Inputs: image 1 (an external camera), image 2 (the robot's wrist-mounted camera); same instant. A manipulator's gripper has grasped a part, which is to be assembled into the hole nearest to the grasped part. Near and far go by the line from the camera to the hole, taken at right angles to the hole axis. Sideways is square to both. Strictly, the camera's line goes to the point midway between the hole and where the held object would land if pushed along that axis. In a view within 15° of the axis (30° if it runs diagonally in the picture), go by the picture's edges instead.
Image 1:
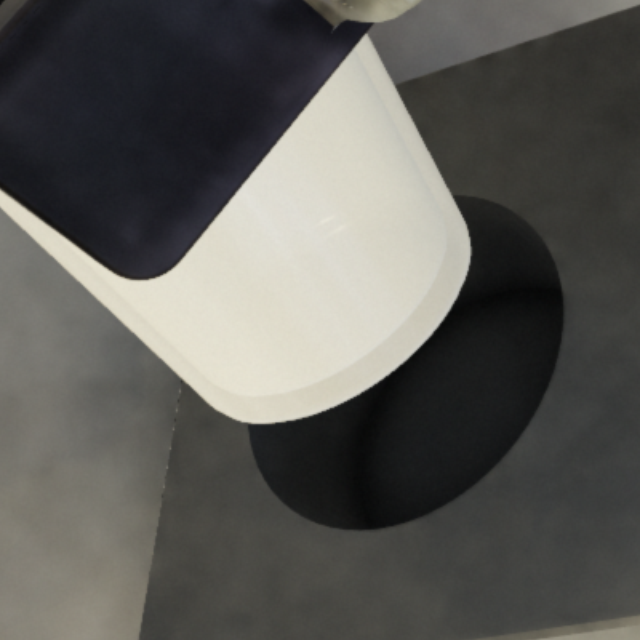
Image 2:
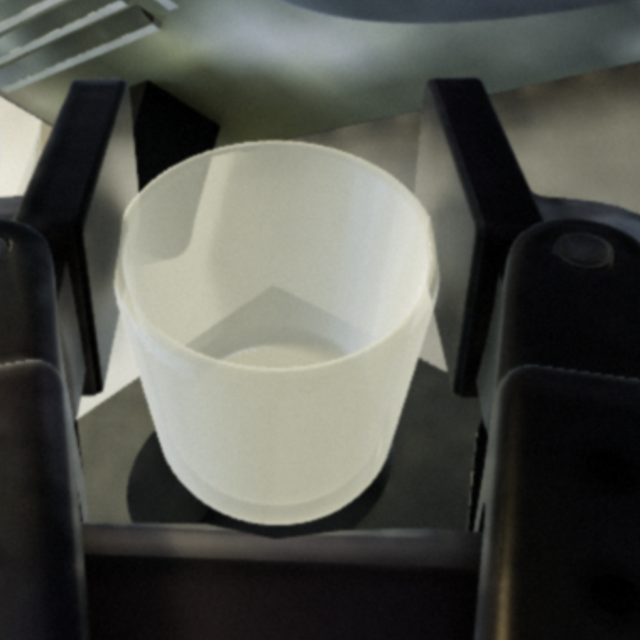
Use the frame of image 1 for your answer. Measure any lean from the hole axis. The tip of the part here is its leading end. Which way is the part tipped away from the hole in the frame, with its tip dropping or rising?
dropping
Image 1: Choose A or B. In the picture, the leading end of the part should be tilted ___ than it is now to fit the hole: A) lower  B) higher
B
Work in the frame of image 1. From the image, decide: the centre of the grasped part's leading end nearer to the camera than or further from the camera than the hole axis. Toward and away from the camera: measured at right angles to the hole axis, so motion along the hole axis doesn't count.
further
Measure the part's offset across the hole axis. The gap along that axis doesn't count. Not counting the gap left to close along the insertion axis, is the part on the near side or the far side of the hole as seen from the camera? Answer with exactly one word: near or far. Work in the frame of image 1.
far
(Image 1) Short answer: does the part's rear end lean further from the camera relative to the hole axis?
yes
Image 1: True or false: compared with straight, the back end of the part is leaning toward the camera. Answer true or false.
false
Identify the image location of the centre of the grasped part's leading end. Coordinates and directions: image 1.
(345, 319)
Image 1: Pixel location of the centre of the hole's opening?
(398, 353)
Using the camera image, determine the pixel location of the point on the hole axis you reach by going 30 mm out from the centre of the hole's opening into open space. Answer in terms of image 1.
(228, 216)
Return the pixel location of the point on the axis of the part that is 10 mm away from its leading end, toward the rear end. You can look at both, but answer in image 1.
(295, 252)
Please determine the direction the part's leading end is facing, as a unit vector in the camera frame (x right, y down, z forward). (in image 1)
[0.44, 0.71, 0.55]
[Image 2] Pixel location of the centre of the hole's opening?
(257, 461)
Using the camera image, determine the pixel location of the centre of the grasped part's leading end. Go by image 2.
(274, 426)
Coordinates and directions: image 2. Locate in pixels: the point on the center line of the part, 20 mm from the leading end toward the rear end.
(274, 341)
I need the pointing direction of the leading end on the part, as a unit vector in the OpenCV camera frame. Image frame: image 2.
[0.05, 0.71, 0.71]
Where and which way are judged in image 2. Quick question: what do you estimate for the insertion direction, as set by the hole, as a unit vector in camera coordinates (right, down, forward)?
[0.28, 0.83, 0.49]
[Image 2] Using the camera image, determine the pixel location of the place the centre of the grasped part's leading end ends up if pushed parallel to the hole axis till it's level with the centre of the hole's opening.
(283, 455)
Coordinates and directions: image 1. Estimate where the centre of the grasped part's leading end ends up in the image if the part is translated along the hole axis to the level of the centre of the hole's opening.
(374, 341)
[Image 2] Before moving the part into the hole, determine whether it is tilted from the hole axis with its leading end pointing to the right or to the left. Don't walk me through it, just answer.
left
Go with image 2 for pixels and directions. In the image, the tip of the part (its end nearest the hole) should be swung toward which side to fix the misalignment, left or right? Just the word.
right
